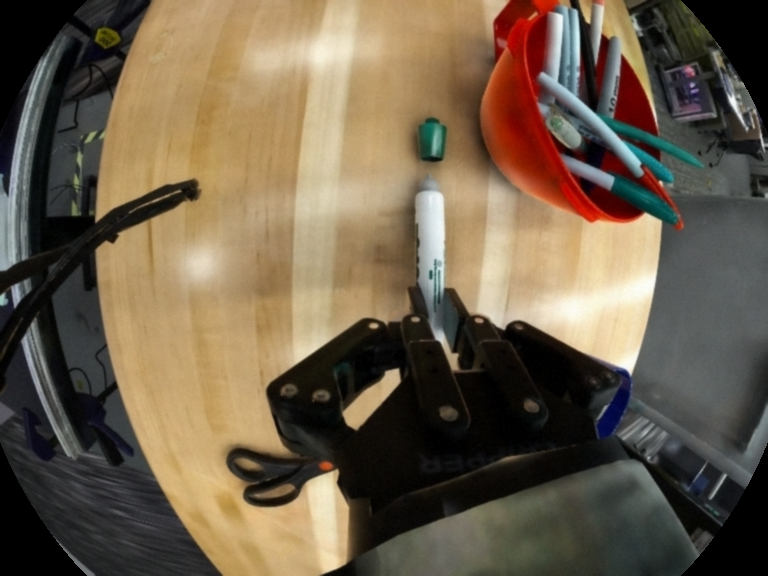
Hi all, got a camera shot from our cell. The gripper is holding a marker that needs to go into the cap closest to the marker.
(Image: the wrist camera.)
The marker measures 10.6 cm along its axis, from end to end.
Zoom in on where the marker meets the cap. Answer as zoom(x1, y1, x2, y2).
zoom(390, 140, 510, 260)
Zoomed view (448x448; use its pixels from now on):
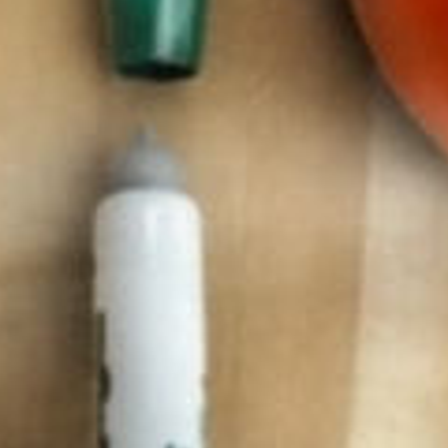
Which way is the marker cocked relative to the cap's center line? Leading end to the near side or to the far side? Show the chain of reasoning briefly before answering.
If it were straight, the marker would be seen about 78° from end-on
It's seen about 65° from end-on
Its rear end leans 78 - 65 = 13° to the near side, so its leading end points to the far side
=> Far side
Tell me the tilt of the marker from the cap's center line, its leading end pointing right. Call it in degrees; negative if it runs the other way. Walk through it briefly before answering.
Leading end at (145, 124)
50 mm back along its center line: (150, 411)
If it were straight, that would be at (135, 414)
The difference has a component of 14.7 px right
At about 6.04 px/mm, that's 14.7 / 6.04 = 2.4 mm
Its rear end leans asin(2.4 / 50) = 3° that way, so its leading end points left
=> -3
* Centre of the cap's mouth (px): (156, 71)
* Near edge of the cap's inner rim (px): (156, 61)
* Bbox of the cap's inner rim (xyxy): [115, 61, 196, 81]
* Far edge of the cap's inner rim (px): (155, 81)
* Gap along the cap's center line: 9.6 mm
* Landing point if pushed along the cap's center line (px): (146, 71)
